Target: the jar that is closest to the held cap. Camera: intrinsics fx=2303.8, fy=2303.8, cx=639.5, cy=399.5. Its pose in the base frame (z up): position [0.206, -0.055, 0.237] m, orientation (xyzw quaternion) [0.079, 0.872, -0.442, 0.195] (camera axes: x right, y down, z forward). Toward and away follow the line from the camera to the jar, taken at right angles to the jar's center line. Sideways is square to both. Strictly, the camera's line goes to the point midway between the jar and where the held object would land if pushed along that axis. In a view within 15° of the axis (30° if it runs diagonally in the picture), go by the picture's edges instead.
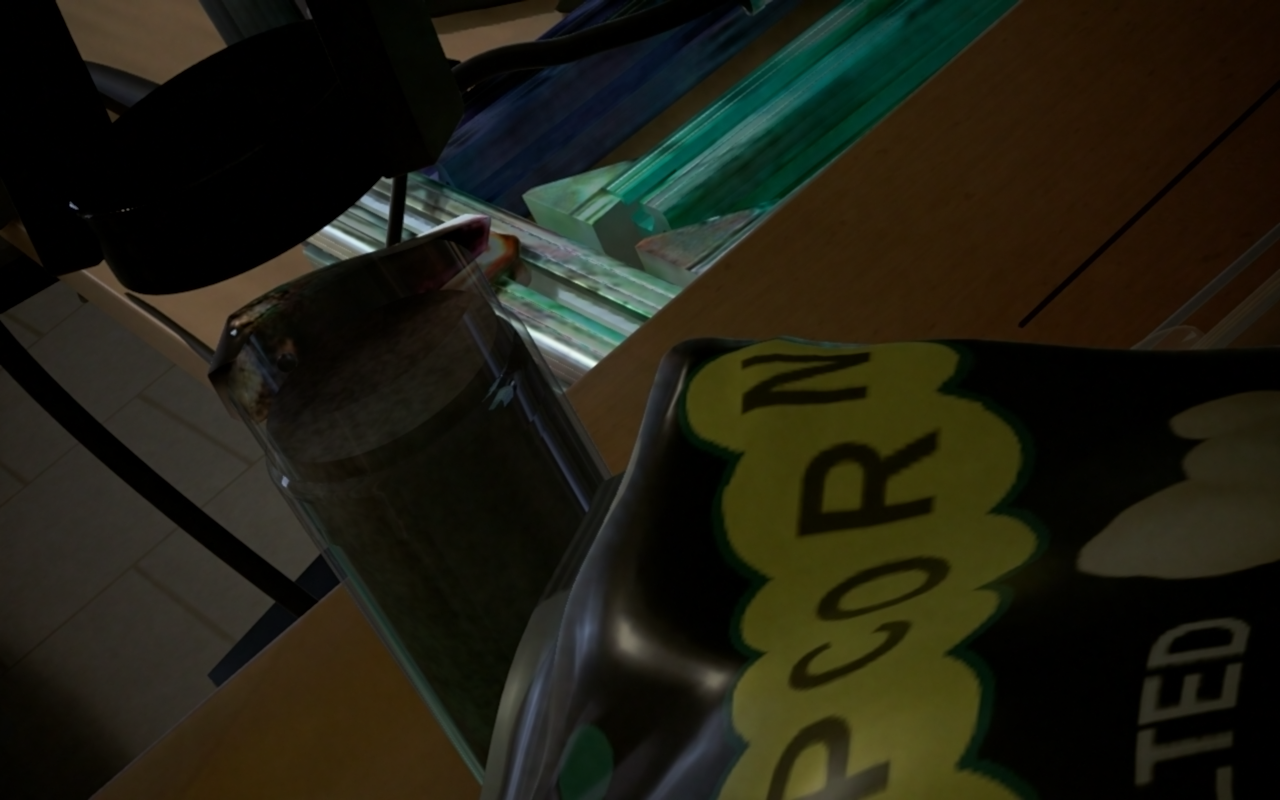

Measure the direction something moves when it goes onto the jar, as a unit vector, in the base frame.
[0.00, 0.00, -1.00]

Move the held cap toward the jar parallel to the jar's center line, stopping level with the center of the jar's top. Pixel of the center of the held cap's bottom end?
(382, 379)

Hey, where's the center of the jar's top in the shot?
(380, 372)

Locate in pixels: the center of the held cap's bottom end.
(263, 191)

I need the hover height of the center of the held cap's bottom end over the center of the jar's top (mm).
33

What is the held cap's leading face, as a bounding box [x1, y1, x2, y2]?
[116, 94, 413, 297]

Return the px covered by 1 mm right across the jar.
7.1

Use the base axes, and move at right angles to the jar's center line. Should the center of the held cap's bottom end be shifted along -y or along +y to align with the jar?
-y

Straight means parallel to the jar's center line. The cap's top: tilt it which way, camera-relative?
Toward the camera.

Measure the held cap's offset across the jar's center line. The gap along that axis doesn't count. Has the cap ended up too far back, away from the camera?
No

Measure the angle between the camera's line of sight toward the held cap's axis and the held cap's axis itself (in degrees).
69.2

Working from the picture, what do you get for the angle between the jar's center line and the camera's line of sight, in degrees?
61.6

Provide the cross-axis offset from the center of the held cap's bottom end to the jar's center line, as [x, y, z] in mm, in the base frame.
[0.5, -1.8, 0.0]

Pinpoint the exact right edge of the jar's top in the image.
(491, 303)
